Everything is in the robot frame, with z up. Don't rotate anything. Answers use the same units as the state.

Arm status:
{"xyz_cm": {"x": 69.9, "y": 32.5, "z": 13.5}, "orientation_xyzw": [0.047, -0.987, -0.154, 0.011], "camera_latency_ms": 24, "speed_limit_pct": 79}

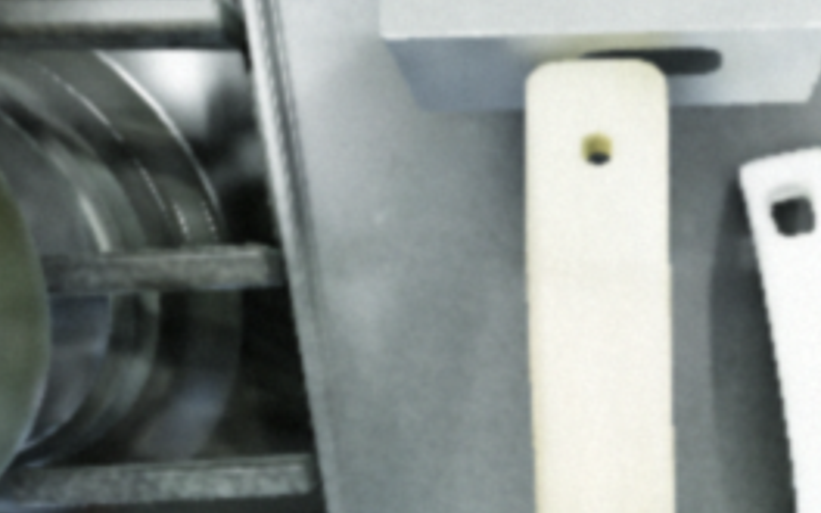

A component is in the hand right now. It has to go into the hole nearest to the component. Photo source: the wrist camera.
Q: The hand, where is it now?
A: {"x": 69.9, "y": 32.5, "z": 13.5}
